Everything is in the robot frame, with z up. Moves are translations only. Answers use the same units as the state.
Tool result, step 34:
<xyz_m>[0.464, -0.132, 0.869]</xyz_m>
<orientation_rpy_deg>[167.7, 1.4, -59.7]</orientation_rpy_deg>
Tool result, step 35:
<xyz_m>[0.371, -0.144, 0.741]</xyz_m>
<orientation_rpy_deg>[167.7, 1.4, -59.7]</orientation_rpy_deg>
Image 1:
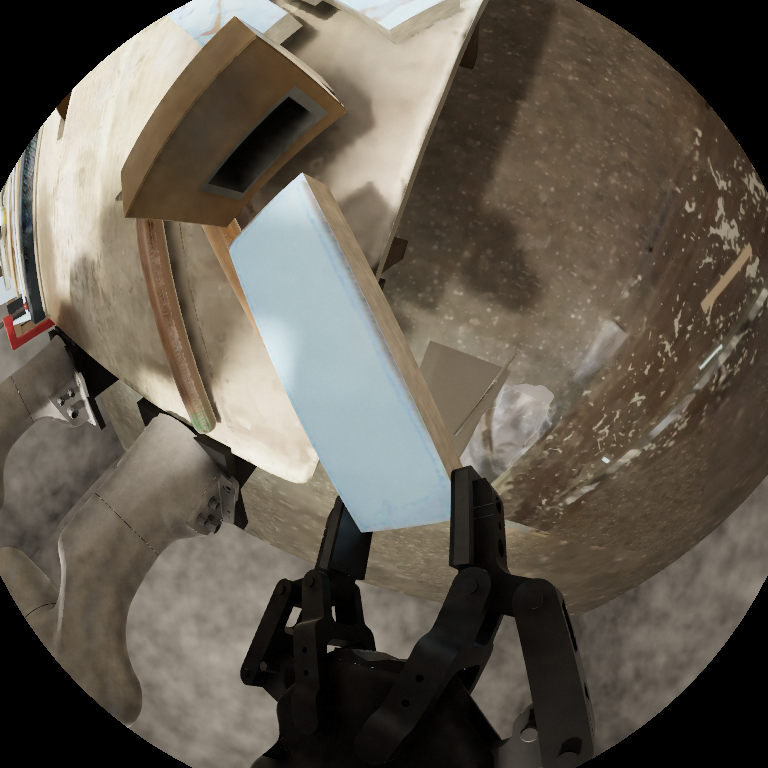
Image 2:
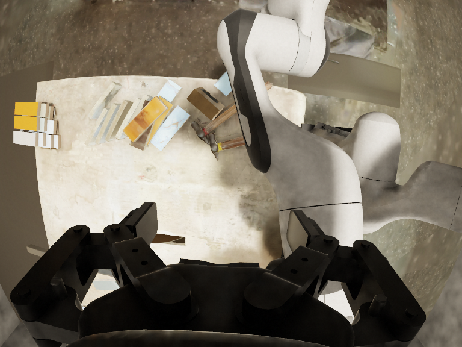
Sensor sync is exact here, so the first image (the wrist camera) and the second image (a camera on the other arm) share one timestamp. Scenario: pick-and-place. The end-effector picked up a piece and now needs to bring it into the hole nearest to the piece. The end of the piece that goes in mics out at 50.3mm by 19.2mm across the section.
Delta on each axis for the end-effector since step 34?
[-0.093, -0.012, -0.128]
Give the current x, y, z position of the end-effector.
[0.371, -0.144, 0.741]
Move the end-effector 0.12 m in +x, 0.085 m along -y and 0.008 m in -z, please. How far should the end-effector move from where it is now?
[0.120, -0.085, -0.008]
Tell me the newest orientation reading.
[167.7, 1.4, -59.7]
